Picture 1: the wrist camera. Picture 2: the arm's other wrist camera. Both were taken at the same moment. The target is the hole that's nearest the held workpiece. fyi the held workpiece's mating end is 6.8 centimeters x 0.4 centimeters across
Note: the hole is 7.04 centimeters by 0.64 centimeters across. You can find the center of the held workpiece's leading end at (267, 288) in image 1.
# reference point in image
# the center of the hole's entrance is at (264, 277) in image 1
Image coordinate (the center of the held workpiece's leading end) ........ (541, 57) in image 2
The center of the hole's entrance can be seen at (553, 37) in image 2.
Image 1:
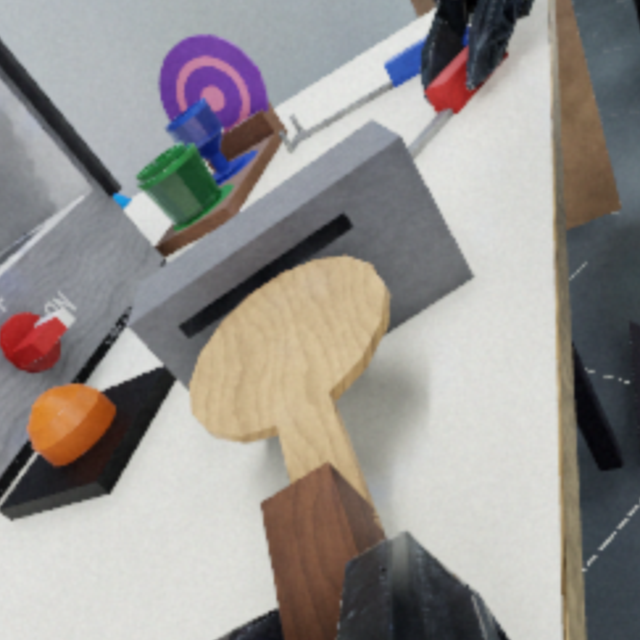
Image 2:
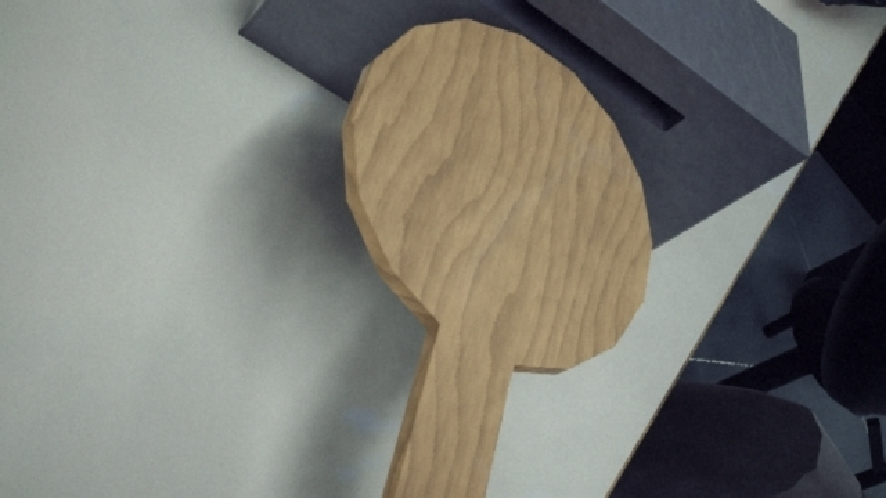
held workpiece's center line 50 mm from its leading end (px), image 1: (293, 373)
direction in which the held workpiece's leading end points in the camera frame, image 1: [-0.22, -0.58, 0.78]
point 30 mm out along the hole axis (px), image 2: (542, 142)
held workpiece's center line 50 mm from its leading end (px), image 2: (491, 262)
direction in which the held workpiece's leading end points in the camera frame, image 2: [0.22, -0.82, 0.53]
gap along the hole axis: 5 mm
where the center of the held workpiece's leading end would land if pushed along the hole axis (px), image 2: (543, 42)
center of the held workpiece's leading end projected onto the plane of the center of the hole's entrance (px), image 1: (266, 283)
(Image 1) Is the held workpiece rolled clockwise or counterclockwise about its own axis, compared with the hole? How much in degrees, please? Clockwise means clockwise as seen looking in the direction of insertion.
counterclockwise, 0.5°
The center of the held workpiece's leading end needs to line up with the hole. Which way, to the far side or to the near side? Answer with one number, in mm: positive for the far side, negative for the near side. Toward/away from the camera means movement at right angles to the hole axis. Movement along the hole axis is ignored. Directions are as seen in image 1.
-2
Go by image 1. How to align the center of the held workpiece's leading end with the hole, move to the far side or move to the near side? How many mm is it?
near side, 2 mm
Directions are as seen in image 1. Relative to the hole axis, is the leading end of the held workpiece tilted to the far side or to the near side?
near side
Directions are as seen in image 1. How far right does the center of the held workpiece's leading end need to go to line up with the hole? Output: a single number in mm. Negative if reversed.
0
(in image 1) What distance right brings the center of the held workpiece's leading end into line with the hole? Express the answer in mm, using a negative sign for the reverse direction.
0
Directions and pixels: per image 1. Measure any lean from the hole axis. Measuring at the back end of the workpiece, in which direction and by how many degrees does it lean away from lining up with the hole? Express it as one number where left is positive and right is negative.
-2.2°
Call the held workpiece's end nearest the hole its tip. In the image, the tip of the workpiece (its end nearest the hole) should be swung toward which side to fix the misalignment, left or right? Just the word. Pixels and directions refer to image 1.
right
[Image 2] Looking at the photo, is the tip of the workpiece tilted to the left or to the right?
To the right.
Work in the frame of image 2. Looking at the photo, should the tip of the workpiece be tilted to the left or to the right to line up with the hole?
To the left.
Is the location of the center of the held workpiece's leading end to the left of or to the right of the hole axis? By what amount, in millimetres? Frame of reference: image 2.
left, 2 mm
